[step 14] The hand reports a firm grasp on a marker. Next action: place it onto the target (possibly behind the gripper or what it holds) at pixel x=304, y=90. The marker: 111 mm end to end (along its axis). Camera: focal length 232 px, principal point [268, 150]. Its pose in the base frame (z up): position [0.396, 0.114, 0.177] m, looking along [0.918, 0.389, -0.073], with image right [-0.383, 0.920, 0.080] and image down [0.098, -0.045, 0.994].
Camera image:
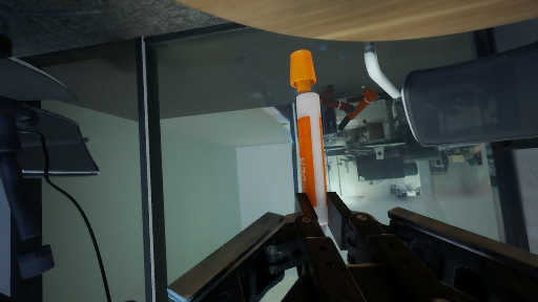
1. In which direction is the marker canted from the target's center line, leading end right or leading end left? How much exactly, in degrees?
right, 1 degree

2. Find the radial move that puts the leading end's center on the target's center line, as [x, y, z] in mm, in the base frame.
[1.4, -1.6, 0.0]

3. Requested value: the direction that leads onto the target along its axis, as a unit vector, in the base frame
[0.00, 0.00, -1.00]

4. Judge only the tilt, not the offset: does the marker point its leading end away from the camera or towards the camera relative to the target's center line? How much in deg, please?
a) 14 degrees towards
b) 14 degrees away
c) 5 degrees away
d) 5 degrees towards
c

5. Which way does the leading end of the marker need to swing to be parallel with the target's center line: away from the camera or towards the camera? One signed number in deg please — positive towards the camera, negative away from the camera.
5

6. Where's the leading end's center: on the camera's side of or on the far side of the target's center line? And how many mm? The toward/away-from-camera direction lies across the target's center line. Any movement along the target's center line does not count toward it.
Hard to tell from this view: probably between 8.0 mm to the camera's side and 3.0 mm to the far side. A closer look or another angle would help.

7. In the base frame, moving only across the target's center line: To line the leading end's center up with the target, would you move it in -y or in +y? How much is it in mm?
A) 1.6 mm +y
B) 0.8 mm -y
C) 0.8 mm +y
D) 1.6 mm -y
D

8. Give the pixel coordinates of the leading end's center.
[307, 96]

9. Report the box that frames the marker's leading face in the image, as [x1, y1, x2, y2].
[296, 92, 319, 101]

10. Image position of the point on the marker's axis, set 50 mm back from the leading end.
[312, 162]

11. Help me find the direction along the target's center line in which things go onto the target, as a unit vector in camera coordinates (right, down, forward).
[-0.08, -0.99, 0.07]

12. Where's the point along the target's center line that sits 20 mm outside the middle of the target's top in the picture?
[306, 116]

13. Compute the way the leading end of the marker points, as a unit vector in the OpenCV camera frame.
[-0.05, -0.99, 0.16]

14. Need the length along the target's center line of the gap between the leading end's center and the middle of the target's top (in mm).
5.0 mm

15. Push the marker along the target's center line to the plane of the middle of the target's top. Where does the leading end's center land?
[306, 90]
